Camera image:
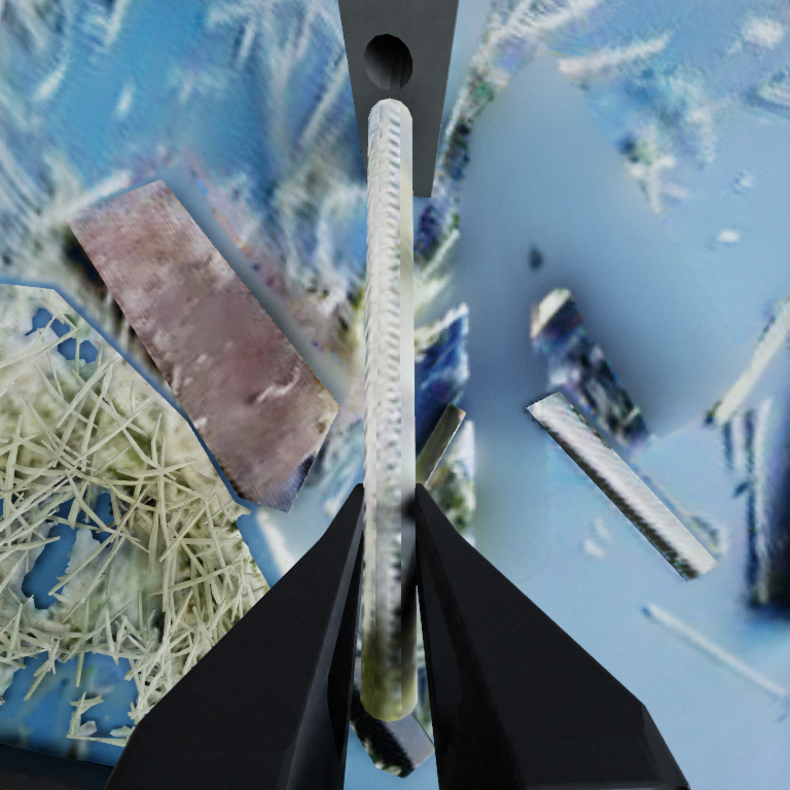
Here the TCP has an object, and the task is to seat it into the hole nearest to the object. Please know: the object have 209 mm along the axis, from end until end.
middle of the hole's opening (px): (388, 64)
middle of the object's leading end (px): (390, 122)
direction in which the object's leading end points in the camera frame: [0.00, -0.99, 0.14]
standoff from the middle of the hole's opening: 15.3 mm
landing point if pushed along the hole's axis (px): (394, 87)

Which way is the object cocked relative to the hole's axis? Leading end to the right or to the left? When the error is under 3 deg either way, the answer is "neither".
left

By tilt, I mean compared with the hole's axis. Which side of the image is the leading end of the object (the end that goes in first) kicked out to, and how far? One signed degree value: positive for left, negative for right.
6°

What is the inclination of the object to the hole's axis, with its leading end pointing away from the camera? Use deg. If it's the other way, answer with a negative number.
7

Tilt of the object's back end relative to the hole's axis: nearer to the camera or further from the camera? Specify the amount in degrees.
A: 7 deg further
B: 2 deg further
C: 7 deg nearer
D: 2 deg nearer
C

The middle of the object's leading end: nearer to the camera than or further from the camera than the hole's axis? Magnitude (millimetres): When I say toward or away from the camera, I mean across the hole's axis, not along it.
further, 7.5 mm

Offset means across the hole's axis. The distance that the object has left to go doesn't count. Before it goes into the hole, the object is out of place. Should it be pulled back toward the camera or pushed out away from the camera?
Pulled back
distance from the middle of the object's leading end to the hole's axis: 8.3 mm
